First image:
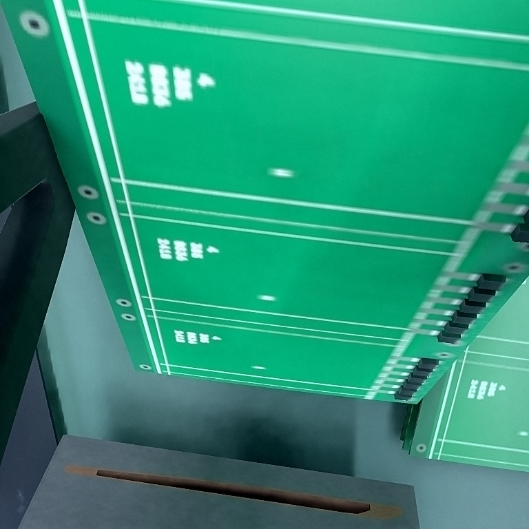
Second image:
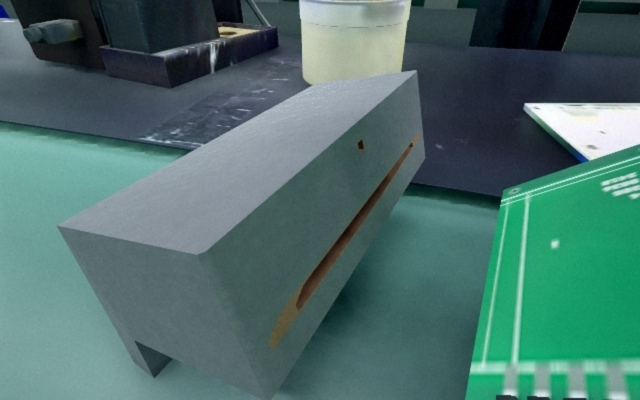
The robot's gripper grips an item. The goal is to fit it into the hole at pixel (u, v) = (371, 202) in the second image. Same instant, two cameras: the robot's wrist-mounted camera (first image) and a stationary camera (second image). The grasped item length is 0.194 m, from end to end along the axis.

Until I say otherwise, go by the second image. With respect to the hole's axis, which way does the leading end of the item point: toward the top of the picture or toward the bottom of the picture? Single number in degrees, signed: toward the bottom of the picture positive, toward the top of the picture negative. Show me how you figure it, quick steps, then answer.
Leading end at (489, 275)
20 mm back along its center line: (588, 258)
If it were straight, that would be at (594, 291)
The difference has a component of 33.6 px toward the top of the picture
At about 4.93 px/mm, that's 33.6 / 4.93 = 6.8 mm
Its back end leans asin(6.8 / 20) = 20° that way, so its leading end points toward the bottom of the picture
=> +20
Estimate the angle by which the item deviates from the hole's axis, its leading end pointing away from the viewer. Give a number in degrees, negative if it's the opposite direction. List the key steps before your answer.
If it were straight, the item would be seen about 85° from end-on
It's seen about 69° from end-on
Its back end leans 85 - 69 = 16° toward the viewer, so its leading end points away from the viewer
=> +16
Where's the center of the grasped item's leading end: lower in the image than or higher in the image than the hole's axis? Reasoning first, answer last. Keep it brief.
Leading end at (489, 275), hole at (371, 202)
Gap along the axis ≈ 31.3 mm
Pushed straight in, it lands at (368, 256)
Its miss has a component of 53.9 px toward the bottom of the picture
Scale that way ≈ 3.53 px/mm
Offset = 53.9 / 3.53 = 15.3 mm
=> lower
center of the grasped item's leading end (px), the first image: (275, 385)
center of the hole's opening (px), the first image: (233, 490)
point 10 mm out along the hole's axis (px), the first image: (236, 468)
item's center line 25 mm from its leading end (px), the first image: (282, 349)
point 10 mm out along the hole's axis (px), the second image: (405, 205)
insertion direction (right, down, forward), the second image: [-0.85, -0.06, 0.53]
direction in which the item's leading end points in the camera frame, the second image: [-0.68, 0.31, 0.66]
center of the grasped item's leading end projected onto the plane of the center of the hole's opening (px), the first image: (264, 457)
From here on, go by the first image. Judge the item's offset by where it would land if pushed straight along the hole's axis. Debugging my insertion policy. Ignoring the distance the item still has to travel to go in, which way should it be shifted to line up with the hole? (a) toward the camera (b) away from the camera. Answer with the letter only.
a
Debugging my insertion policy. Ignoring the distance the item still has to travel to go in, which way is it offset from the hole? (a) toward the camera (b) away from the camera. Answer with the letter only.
b
